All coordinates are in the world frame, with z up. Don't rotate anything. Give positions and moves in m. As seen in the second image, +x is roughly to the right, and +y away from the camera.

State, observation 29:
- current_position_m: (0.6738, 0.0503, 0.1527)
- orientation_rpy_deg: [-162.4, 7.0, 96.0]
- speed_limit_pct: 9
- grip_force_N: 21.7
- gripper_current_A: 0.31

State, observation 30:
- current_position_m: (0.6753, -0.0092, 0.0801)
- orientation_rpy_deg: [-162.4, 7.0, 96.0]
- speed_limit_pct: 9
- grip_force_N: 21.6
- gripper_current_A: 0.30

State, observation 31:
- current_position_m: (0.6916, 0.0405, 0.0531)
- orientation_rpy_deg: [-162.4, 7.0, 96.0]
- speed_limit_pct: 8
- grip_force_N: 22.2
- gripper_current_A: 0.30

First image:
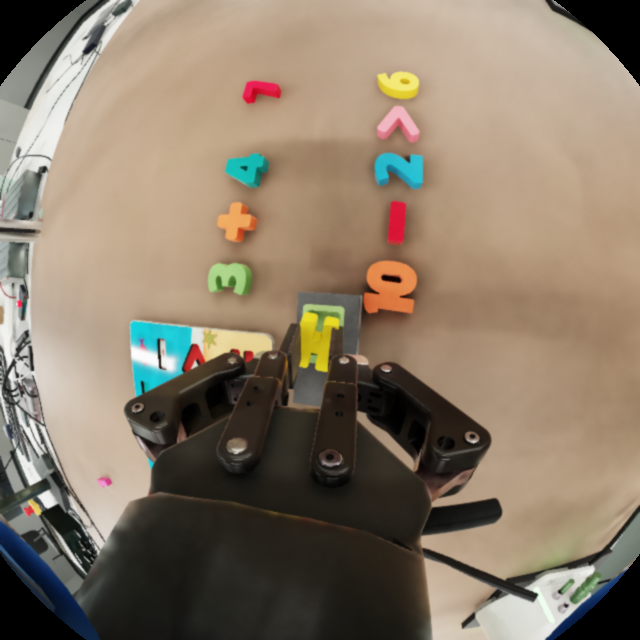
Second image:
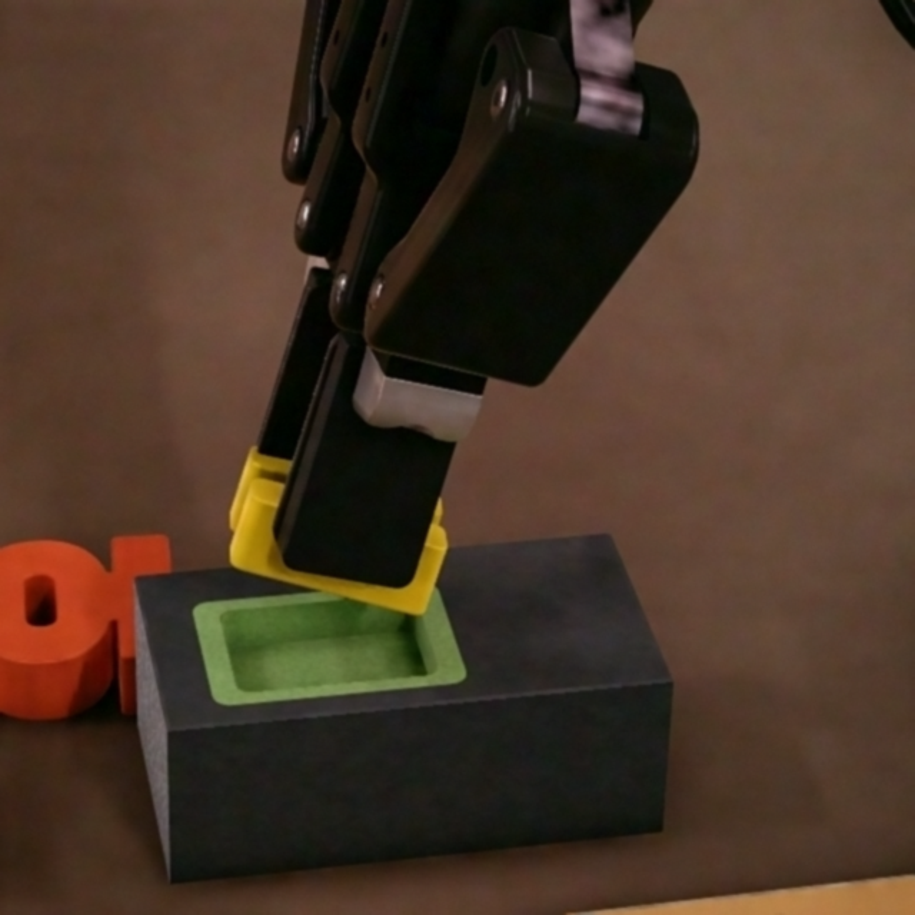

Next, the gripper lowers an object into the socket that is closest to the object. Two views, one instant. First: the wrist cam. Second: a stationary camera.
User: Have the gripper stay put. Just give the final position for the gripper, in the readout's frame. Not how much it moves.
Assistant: (0.6916, 0.0405, 0.0531)

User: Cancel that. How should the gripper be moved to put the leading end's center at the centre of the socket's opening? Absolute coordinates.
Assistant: (0.6921, 0.0404, 0.0379)
